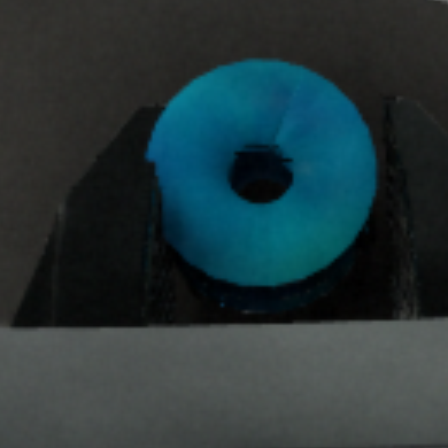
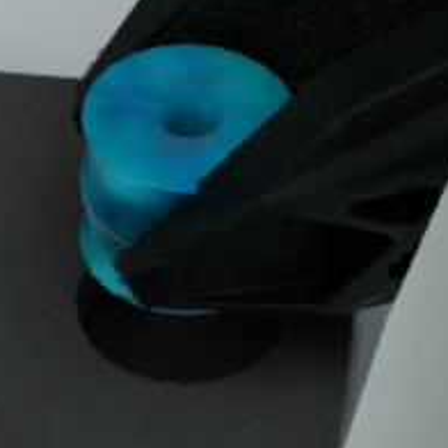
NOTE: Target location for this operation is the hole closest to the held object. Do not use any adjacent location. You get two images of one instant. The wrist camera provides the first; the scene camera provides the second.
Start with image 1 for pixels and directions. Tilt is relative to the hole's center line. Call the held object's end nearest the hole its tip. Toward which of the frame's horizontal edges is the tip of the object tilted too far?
Toward the top edge
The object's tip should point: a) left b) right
b
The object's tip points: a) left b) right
a
